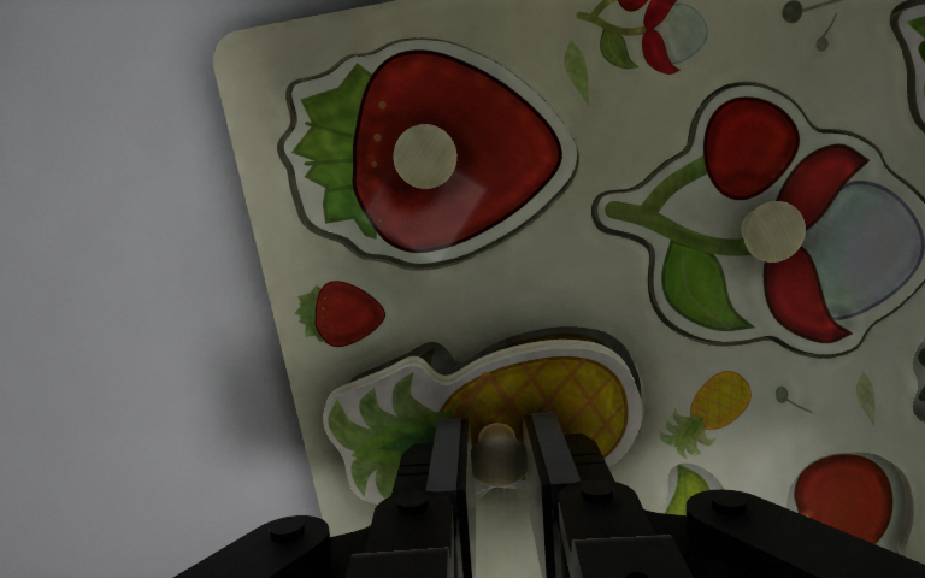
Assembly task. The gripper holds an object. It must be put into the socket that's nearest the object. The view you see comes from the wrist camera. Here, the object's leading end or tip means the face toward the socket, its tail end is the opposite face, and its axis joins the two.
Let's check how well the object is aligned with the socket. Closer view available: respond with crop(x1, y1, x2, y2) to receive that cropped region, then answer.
crop(220, 8, 790, 578)
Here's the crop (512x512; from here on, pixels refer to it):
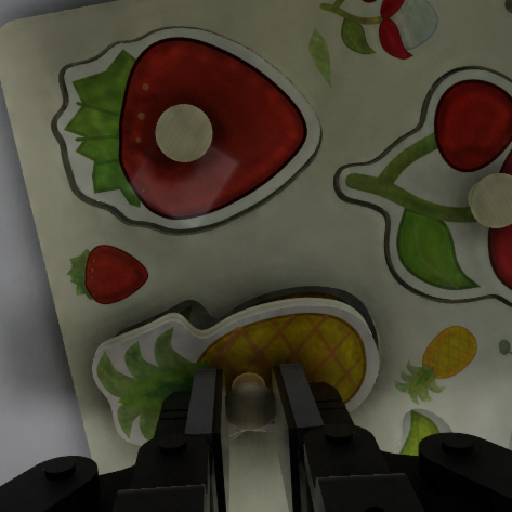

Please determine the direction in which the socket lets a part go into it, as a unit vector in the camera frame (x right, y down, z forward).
[-0.02, -0.19, 0.98]

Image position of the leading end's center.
x=237, y=368

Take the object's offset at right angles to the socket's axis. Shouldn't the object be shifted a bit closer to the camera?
No

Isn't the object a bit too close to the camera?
Yes

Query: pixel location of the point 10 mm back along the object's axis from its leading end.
x=239, y=395

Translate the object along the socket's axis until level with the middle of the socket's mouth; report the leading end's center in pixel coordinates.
x=235, y=356

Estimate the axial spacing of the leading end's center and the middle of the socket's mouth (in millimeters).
9 mm

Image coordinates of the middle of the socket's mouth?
x=248, y=368

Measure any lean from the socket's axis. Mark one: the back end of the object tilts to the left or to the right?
left

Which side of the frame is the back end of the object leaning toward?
Left

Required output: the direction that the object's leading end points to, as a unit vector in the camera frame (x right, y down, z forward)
[-0.01, -0.45, 0.89]

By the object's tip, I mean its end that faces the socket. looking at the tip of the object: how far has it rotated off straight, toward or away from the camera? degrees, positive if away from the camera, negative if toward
-15.9°

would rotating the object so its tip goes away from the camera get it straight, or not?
yes
